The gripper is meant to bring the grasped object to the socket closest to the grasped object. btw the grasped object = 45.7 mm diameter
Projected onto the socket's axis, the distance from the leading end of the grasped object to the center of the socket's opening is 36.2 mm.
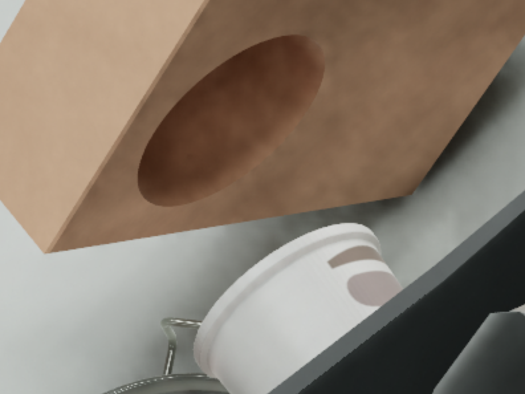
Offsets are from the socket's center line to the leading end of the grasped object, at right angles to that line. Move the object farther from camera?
No

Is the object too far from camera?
Yes

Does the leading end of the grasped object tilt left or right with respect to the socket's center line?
right

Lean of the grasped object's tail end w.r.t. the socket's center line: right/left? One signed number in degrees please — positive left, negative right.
3.4
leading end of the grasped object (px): (284, 297)
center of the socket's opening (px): (232, 122)
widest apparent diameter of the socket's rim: 232 px
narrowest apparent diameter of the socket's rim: 101 px
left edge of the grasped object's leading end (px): (197, 364)
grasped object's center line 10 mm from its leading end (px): (310, 332)
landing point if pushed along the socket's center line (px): (182, 178)
